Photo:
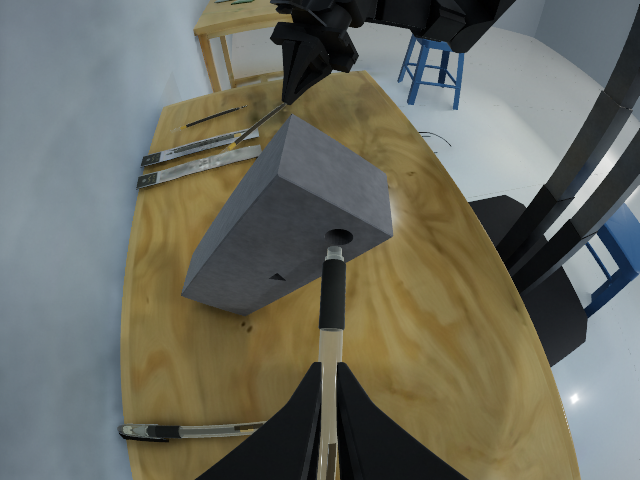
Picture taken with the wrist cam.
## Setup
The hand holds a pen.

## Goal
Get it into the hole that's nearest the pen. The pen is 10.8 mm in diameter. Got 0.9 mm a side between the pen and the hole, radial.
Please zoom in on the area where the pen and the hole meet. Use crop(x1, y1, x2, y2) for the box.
crop(280, 190, 440, 350)
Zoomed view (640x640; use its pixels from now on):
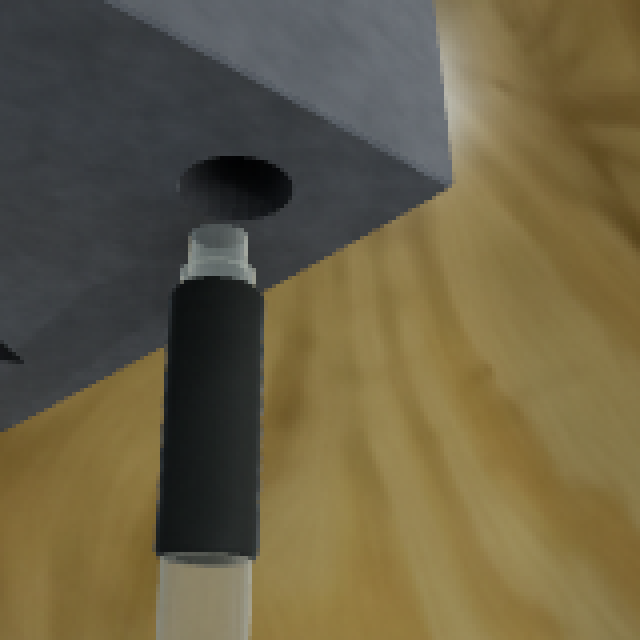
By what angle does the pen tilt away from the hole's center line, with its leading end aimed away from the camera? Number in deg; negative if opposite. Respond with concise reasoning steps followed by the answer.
Leading end at (219, 236)
30 mm back along its center line: (208, 494)
If it were straight, that would be at (208, 485)
The difference has a component of 10.9 px further from the camera
At about 3.08 px/mm, that's 10.9 / 3.08 = 3.5 mm
Its rear end leans asin(3.5 / 30) = 7° that way, so its leading end points nearer to the camera
Answer: -7
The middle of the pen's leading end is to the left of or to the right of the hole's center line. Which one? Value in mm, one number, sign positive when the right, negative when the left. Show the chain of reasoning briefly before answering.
Leading end at (219, 236), hole at (235, 189)
Gap along the axis ≈ 1.6 mm
Pushed straight in, it lands at (219, 224)
Its miss has a component of 14.7 px to the left
Scale that way ≈ 8.88 px/mm
Offset = 14.7 / 8.88 = 1.7 mm
Answer: -1.7
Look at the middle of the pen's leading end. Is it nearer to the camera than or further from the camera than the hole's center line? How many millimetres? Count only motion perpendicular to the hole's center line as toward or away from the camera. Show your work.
Leading end at (219, 236), hole at (235, 189)
Gap along the axis ≈ 1.6 mm
Pushed straight in, it lands at (219, 224)
Its miss has a component of 35.6 px further from the camera
Scale that way ≈ 4.82 px/mm
Offset = 35.6 / 4.82 = 7.4 mm
Answer: further, 7.4 mm
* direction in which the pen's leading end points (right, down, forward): [0.05, -0.90, 0.44]
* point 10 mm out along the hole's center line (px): (233, 268)
